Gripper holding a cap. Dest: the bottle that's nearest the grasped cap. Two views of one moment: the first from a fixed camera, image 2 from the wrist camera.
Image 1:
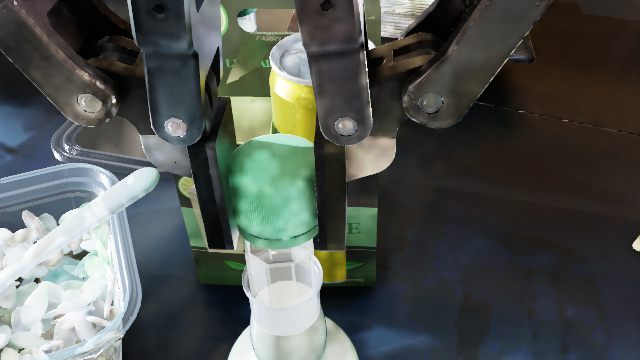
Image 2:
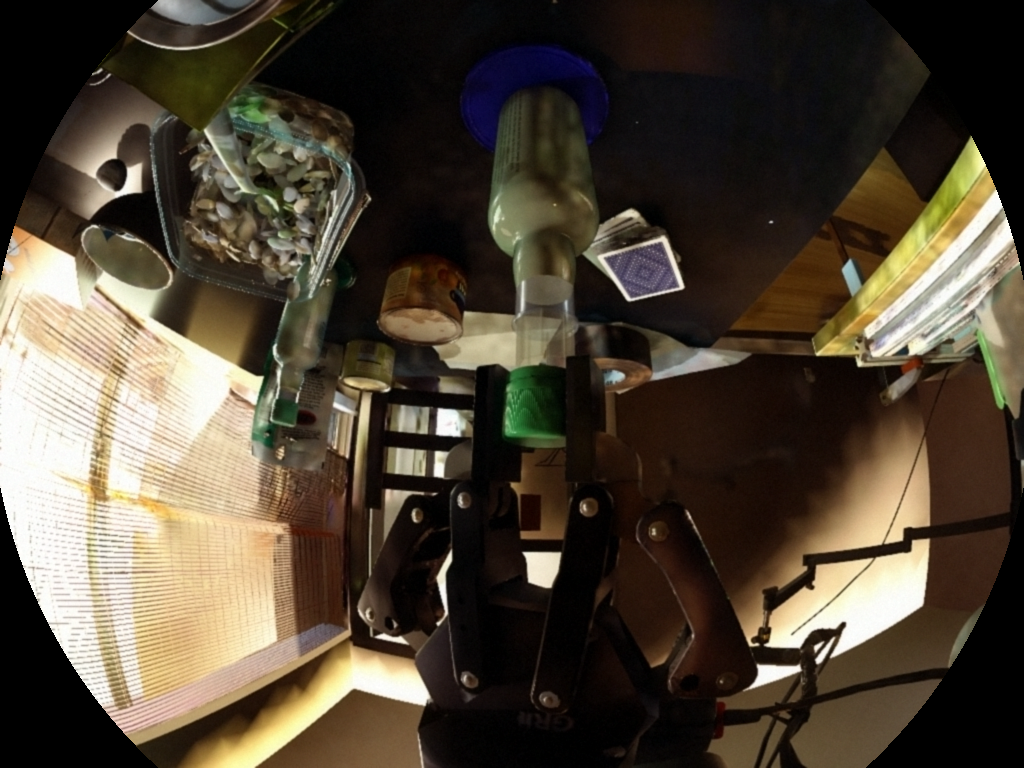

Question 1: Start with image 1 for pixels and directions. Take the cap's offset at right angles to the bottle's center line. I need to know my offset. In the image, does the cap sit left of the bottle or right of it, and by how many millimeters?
Right of it, 1.2 mm

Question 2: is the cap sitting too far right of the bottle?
yes

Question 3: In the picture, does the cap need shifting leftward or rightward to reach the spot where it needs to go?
It needs shifting leftward.

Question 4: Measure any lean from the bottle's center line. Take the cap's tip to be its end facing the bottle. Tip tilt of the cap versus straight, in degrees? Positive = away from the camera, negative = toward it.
-3°

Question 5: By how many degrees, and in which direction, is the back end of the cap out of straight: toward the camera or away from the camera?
3°, away from the camera

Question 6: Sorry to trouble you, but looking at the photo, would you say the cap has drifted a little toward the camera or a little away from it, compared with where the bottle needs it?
away

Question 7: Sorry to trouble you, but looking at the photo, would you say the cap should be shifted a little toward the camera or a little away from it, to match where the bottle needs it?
toward

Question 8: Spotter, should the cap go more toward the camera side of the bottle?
Yes
